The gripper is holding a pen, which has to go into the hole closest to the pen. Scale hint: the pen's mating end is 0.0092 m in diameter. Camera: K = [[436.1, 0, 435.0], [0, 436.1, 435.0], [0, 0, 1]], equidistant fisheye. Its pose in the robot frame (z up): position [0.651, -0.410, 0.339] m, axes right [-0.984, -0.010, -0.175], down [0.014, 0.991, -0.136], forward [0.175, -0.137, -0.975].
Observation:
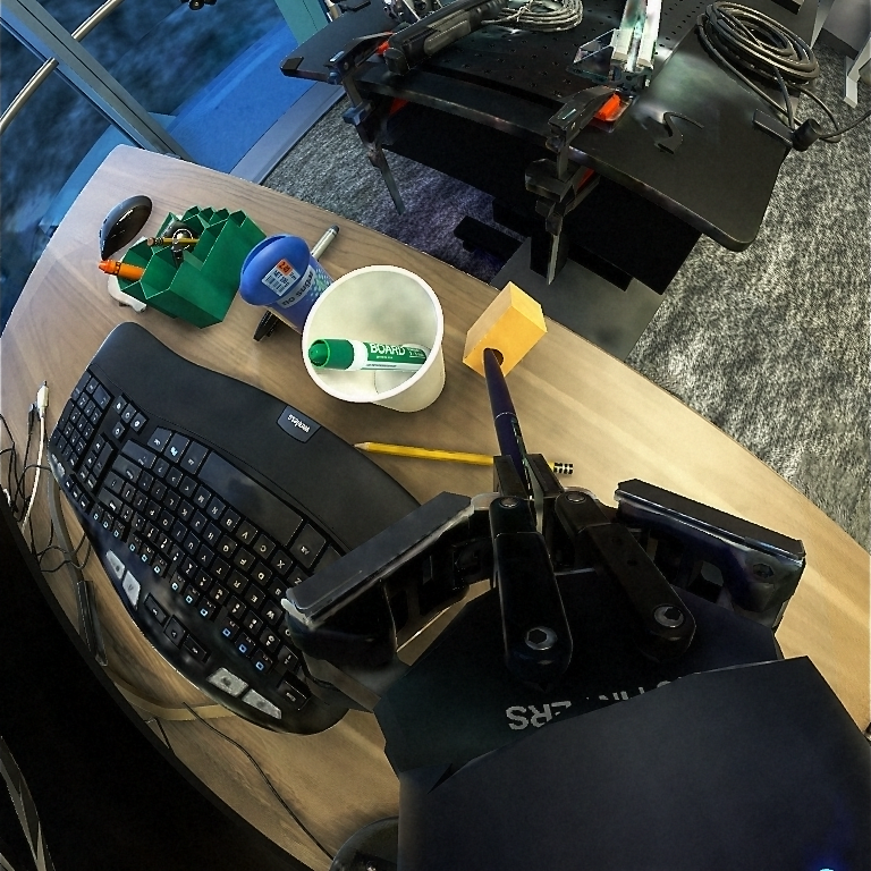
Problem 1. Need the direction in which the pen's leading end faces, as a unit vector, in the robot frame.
[0.15, -0.71, -0.69]
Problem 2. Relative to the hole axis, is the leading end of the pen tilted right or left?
left
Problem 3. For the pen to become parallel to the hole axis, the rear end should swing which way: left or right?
left
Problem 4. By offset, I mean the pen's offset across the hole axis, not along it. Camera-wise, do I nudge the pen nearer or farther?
farther
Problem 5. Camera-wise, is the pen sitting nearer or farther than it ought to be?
nearer
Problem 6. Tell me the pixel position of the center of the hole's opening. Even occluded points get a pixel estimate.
(492, 358)
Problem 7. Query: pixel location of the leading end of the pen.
(487, 351)
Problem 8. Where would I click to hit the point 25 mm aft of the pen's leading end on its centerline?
(493, 372)
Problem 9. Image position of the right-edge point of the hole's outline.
(503, 359)
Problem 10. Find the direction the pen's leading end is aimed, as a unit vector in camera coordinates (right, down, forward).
[-0.02, -0.61, 0.80]
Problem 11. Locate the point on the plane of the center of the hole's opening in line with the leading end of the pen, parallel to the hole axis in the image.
(488, 346)
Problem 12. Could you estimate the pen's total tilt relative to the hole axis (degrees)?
9
